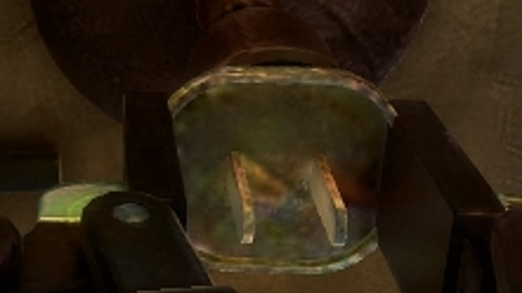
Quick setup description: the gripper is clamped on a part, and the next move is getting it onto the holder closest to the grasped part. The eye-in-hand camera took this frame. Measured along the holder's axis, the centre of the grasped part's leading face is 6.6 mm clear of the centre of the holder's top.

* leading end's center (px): [273, 166]
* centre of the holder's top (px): [277, 135]
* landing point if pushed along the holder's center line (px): [267, 147]
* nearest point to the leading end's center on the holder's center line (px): [283, 154]

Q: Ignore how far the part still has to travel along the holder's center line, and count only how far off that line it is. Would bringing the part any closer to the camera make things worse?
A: No

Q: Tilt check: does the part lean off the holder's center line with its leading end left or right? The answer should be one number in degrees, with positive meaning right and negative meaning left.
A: -1
